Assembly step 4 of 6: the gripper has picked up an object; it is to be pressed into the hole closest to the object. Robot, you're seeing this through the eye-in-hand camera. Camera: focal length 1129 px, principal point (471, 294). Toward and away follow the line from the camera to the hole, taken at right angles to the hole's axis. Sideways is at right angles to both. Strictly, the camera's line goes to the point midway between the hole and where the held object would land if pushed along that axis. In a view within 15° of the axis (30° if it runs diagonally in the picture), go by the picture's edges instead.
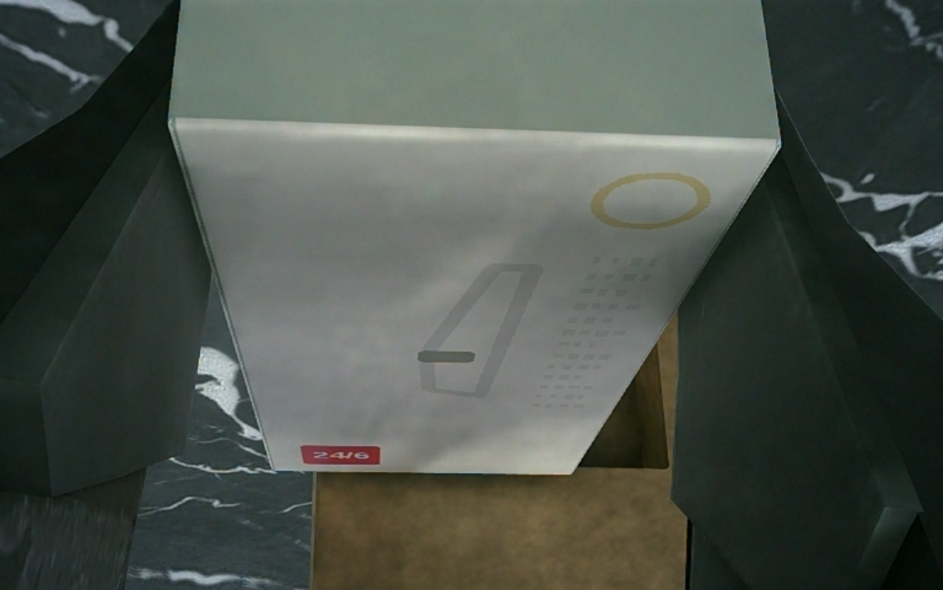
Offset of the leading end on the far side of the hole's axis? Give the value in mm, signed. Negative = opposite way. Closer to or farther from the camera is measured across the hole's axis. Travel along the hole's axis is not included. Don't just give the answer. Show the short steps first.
Leading end at (423, 379), hole at (521, 373)
Gap along the axis ≈ 2.6 mm
Pushed straight in, it lands at (422, 384)
Its miss has a component of 49.7 px nearer to the camera
Scale that way ≈ 5.07 px/mm
Offset = 49.7 / 5.07 = 9.8 mm
So: -9.8

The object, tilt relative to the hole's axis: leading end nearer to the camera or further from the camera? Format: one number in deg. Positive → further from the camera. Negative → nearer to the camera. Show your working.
If it were straight, the object would be seen about 21° from end-on
It's seen about 20° from end-on
Its tail end leans 21 - 20 = 1° nearer to the camera, so its leading end points further from the camera
So: 1

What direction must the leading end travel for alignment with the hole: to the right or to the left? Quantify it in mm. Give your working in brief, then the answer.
Leading end at (423, 379), hole at (521, 373)
Gap along the axis ≈ 2.6 mm
Pushed straight in, it lands at (422, 384)
Its miss has a component of 87.2 px to the left
Scale that way ≈ 5.45 px/mm
Offset = 87.2 / 5.45 = 16.0 mm
So: right, 16.0 mm

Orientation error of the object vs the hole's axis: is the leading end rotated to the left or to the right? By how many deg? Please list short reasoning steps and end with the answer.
Leading end at (423, 379)
50 mm back along its center line: (438, 260)
If it were straight, that would be at (462, 256)
The difference has a component of 20.1 px to the left
At about 7.15 px/mm, that's 20.1 / 7.15 = 2.8 mm
Its tail end leans asin(2.8 / 50) = 3° that way, so its leading end points to the right
So: right, 3°

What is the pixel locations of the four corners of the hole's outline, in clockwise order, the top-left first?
(379, 280), (652, 292), (669, 469), (376, 462)

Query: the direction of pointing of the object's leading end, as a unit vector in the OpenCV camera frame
[-0.08, 0.40, 0.91]

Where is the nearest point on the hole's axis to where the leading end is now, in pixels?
(524, 368)
